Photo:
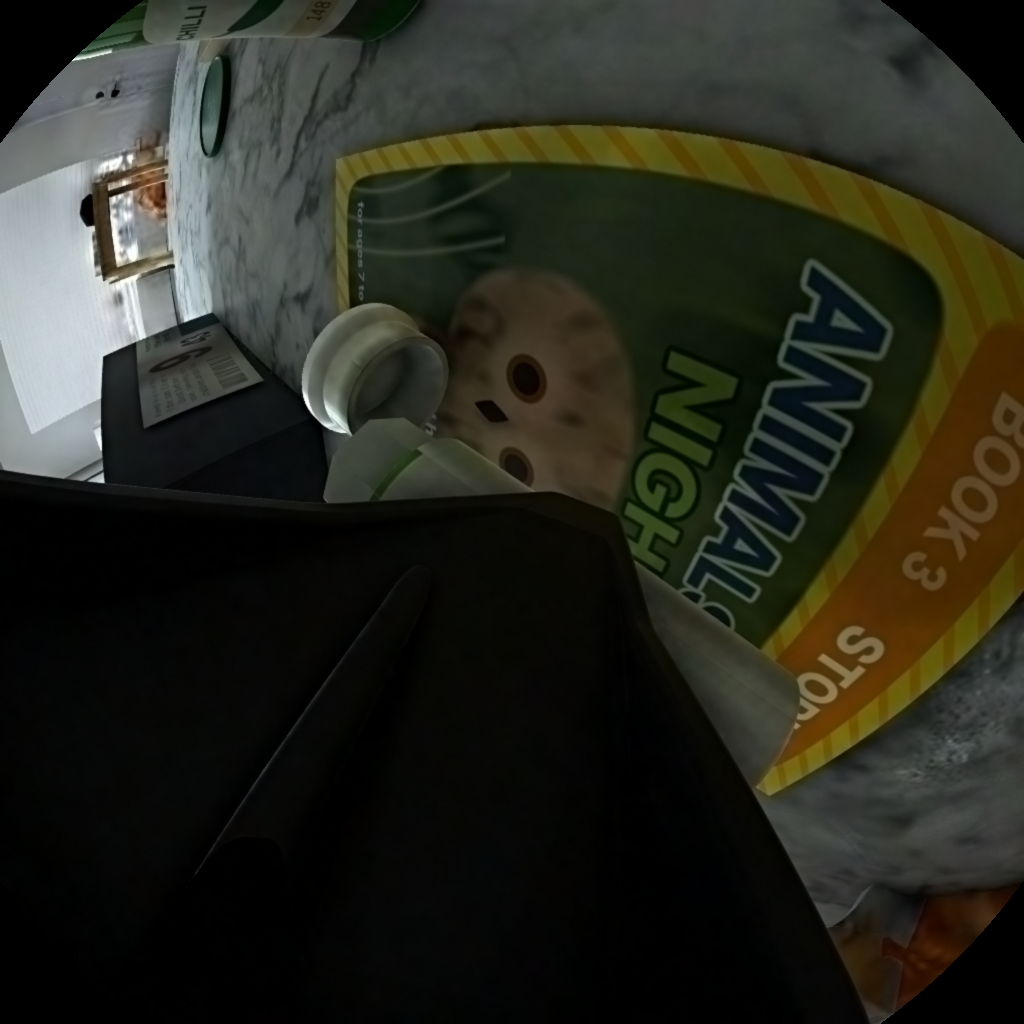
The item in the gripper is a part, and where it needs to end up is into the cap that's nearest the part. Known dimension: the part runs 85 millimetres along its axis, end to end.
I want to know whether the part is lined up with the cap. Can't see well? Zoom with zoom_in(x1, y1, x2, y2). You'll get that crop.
zoom_in(150, 240, 550, 640)
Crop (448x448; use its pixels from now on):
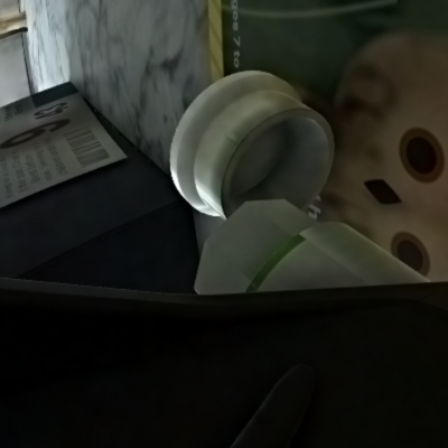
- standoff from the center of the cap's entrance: 11 mm
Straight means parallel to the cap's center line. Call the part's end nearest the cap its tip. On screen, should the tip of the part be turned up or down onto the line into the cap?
up
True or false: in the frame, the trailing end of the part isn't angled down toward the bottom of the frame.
True
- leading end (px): (248, 255)
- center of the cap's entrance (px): (281, 174)
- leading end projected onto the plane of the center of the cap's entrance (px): (215, 225)
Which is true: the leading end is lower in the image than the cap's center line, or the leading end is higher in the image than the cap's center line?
lower
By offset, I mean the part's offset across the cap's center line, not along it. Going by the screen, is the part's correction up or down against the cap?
The correction is up on the screen.
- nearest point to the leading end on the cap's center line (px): (316, 200)
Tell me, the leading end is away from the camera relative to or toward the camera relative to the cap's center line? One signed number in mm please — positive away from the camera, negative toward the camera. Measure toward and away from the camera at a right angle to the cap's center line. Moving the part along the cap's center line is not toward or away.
-6
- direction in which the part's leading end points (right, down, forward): [-0.77, -0.55, 0.33]
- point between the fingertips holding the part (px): (442, 380)
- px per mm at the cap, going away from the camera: 3.3
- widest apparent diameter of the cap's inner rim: 125 px
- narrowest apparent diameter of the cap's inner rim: 82 px
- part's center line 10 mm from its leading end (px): (284, 285)
